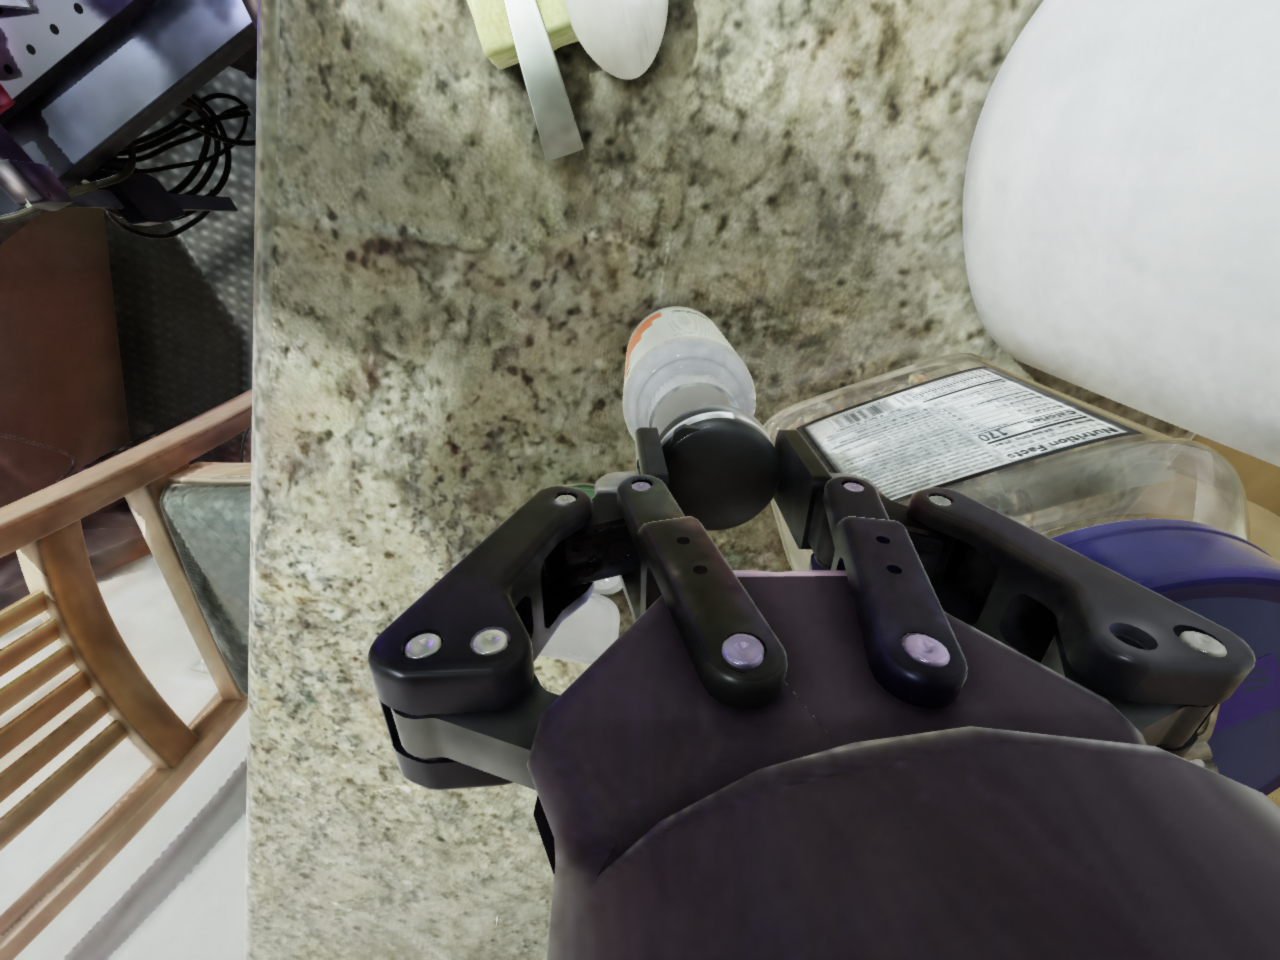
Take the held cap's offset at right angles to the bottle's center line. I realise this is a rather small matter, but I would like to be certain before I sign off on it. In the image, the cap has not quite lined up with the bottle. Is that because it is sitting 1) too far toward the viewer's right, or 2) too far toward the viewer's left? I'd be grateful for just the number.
1

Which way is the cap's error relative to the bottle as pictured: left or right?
Right

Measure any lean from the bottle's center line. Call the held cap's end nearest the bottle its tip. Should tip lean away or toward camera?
away

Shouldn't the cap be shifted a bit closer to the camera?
Yes

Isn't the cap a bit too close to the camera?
No
